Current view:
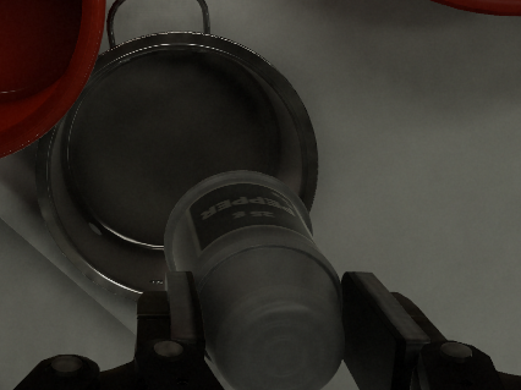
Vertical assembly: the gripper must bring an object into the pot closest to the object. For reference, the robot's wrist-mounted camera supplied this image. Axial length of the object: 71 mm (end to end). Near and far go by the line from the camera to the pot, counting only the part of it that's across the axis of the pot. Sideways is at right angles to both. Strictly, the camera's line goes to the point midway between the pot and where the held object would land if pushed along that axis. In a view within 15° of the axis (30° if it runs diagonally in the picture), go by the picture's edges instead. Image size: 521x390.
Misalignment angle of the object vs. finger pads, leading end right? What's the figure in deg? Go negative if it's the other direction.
0
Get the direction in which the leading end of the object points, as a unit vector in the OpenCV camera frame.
[0.02, -0.36, 0.93]
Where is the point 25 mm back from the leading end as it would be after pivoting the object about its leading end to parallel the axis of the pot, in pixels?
(250, 271)
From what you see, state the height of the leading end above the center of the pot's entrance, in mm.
28
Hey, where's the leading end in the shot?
(237, 240)
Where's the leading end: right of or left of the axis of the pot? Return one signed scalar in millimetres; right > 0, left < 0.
12
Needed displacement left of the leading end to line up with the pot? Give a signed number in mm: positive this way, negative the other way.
12
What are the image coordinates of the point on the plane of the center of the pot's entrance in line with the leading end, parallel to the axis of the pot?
(225, 212)
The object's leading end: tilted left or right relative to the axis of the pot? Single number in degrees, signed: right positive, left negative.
1
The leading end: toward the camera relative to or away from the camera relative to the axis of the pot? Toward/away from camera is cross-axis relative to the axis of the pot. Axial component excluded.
away
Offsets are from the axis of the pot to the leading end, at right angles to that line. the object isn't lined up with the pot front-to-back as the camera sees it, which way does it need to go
forward, toward the camera
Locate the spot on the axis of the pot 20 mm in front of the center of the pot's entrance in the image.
(180, 195)
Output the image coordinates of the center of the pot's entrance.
(176, 178)
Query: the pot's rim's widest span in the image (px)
261
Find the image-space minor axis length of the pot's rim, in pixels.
250
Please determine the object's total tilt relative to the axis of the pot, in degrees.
1
